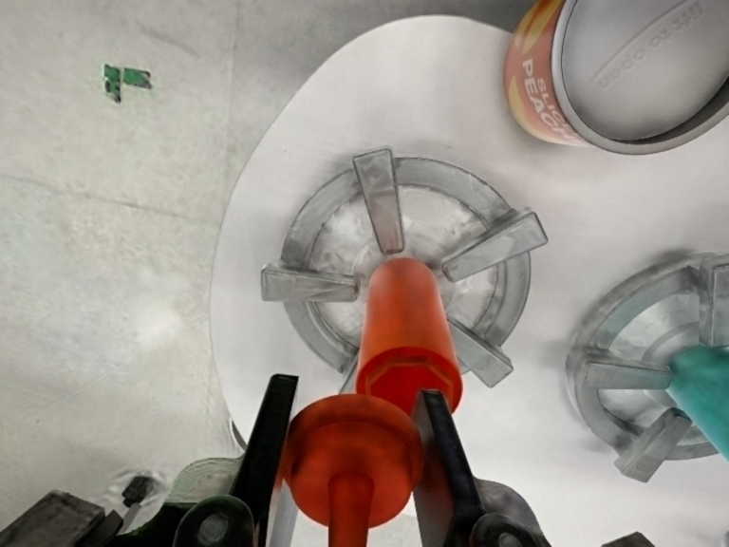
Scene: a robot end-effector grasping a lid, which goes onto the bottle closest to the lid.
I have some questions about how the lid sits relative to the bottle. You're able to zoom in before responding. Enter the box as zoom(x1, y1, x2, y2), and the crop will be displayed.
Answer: zoom(240, 157, 630, 547)
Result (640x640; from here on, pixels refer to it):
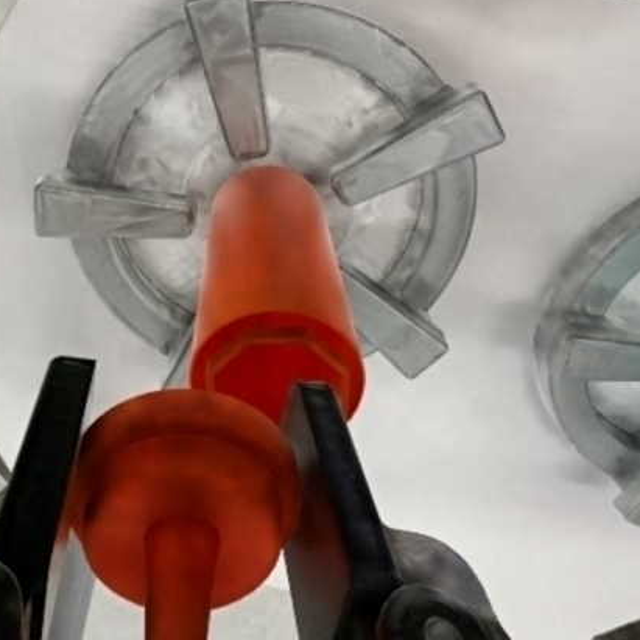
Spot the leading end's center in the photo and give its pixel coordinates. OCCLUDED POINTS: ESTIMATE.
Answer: (184, 478)
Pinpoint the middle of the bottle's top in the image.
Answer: (277, 397)
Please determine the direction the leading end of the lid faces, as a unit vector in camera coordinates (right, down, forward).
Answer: [-0.02, -0.35, 0.93]
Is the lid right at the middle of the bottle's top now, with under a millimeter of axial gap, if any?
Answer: no
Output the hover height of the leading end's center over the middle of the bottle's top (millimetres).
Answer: 25
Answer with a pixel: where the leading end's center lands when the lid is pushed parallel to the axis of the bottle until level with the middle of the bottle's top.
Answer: (194, 374)
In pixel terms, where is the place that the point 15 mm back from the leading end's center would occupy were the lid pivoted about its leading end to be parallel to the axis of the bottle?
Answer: (175, 567)
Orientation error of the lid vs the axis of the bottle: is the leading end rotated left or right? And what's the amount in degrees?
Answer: 4° left
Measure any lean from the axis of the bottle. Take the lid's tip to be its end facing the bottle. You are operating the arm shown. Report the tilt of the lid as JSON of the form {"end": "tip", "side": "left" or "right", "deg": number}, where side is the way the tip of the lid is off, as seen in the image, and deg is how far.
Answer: {"end": "tip", "side": "left", "deg": 4}
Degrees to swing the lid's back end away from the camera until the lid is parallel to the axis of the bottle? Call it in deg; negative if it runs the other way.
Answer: 1
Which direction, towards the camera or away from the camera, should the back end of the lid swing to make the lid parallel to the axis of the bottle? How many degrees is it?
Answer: 1° away
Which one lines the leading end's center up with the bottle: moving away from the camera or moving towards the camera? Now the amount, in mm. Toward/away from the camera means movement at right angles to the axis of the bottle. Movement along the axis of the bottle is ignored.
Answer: 5 mm away
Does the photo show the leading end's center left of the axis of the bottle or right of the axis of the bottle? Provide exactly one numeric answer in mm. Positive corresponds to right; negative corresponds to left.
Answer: -16
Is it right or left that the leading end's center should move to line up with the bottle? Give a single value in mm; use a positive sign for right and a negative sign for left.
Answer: 16
